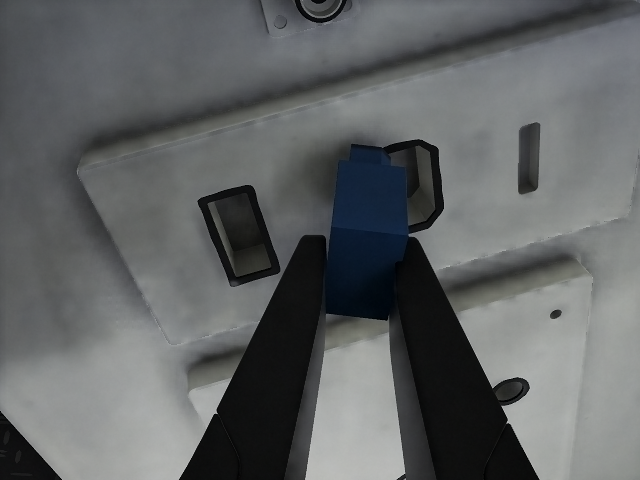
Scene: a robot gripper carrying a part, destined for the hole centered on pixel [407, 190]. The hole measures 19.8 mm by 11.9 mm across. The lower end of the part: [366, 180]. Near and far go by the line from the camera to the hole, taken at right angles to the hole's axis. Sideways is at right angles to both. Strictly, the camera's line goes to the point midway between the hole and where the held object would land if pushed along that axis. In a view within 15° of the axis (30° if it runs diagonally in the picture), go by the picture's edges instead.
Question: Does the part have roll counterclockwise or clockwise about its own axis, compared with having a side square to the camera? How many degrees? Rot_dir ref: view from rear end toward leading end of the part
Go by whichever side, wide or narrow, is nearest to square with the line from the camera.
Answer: 5° clockwise

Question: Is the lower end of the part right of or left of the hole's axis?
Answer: Left

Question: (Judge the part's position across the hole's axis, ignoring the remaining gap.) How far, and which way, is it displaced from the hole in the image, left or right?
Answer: 6.3 mm left

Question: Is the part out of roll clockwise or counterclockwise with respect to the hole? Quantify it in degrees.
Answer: 16° clockwise

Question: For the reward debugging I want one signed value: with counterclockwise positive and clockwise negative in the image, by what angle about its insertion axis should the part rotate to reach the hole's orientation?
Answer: 16°

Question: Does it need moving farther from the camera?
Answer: Yes.

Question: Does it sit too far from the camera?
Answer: No.

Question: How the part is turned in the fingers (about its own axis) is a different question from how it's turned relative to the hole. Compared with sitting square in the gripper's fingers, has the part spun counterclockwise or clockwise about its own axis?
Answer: Clockwise

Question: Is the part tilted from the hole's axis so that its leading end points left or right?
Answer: Right

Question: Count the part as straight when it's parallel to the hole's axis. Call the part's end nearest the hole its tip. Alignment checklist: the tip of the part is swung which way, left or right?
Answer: right
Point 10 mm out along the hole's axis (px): [423, 214]
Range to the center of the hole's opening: 12.1 cm
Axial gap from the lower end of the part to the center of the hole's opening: 3.1 mm
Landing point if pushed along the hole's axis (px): [362, 173]
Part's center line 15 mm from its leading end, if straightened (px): [387, 220]
